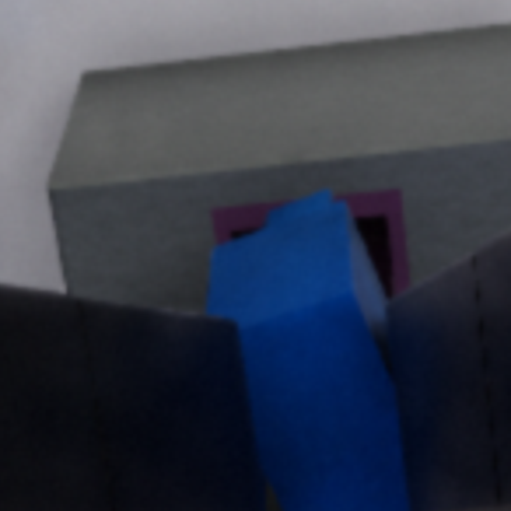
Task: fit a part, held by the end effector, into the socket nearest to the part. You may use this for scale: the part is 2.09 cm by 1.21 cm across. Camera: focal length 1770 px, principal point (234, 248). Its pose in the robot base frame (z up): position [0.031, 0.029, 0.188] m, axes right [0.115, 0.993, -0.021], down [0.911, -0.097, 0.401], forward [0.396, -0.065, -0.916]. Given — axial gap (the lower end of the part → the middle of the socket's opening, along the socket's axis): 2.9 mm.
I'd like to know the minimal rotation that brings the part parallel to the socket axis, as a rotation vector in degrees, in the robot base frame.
[0, -1, 0]
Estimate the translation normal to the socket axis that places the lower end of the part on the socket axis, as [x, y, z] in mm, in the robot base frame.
[6.9, -0.5, 0.0]
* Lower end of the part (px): (321, 282)
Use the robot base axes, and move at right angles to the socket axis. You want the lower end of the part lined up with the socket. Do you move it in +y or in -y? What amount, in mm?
-y, 0.5 mm
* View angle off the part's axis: 26°
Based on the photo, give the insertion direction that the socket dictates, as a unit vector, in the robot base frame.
[0.00, 0.00, -1.00]
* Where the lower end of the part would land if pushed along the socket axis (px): (320, 269)
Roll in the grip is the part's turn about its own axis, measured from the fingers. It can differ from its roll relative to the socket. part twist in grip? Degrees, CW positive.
-14°
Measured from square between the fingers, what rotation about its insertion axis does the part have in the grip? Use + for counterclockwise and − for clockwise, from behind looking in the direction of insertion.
14°
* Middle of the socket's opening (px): (322, 336)
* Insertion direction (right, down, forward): [0.02, -0.40, 0.92]
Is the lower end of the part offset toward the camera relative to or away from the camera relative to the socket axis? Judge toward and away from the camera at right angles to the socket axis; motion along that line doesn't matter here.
Toward
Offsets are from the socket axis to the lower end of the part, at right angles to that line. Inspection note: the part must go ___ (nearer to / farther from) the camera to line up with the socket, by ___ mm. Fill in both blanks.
Farther from, 6.9 mm
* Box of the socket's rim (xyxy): [230, 214, 410, 451]
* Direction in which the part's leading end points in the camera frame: [0.03, -0.41, 0.91]
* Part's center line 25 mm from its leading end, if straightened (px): (329, 417)
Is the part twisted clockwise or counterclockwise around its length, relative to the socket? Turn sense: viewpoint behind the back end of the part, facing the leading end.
Counterclockwise
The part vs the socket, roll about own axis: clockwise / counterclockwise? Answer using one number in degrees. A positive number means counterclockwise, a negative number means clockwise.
15
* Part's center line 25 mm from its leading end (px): (327, 422)
